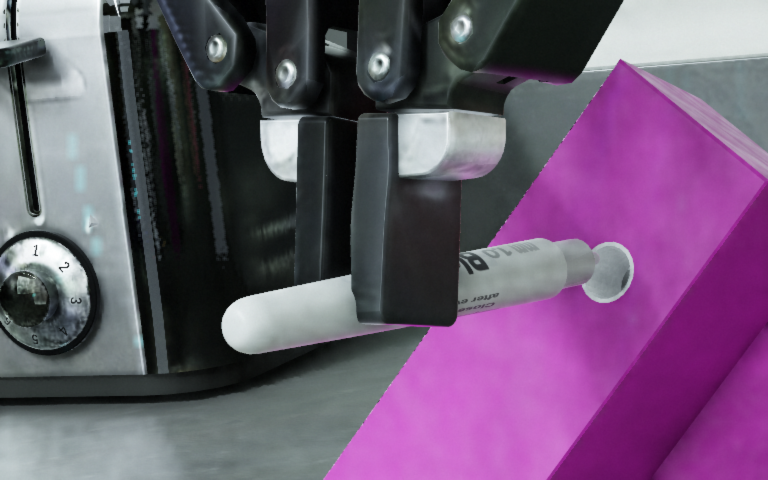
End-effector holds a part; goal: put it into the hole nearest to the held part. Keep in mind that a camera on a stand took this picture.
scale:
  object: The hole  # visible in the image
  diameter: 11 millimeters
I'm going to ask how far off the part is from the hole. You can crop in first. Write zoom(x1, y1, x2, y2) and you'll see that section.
zoom(480, 130, 710, 360)
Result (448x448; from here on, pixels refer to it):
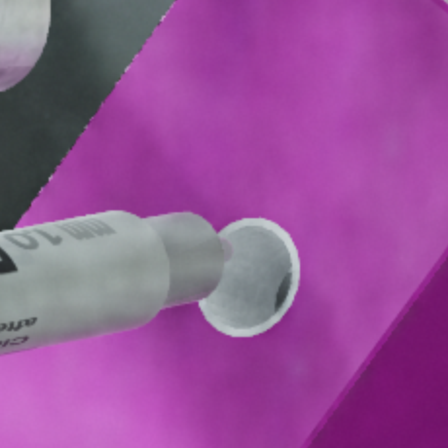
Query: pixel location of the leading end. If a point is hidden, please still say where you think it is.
[228, 249]
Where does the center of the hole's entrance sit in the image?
[247, 277]
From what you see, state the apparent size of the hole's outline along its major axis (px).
105
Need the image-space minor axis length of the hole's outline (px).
87
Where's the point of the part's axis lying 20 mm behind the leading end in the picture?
[108, 272]
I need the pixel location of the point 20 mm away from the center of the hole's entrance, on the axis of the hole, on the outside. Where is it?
[143, 239]
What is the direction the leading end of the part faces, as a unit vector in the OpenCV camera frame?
[0.66, -0.11, 0.74]
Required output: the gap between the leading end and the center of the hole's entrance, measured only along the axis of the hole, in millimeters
10.9
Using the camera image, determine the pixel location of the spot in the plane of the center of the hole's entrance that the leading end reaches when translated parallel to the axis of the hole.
[283, 269]
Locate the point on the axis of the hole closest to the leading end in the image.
[191, 256]
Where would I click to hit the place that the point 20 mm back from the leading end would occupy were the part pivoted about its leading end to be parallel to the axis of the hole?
[120, 209]
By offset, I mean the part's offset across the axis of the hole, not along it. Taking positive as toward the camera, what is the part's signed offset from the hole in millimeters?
+4.0 mm
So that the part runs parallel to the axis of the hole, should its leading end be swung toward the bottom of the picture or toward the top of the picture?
down
